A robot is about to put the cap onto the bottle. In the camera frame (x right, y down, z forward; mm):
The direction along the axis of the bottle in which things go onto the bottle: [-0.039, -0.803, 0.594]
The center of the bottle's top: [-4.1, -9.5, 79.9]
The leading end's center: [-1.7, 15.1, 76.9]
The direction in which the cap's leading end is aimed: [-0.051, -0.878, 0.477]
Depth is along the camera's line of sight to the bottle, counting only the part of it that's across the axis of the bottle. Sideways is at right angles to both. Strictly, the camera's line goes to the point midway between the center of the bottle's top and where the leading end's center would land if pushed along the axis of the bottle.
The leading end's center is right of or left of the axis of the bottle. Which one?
Right
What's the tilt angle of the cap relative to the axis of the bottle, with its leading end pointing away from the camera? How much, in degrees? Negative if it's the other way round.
-8.0
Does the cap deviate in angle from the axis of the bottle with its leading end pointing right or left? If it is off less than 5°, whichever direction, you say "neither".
neither
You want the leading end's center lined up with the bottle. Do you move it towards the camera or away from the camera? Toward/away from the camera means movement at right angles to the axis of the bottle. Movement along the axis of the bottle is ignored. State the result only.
Towards
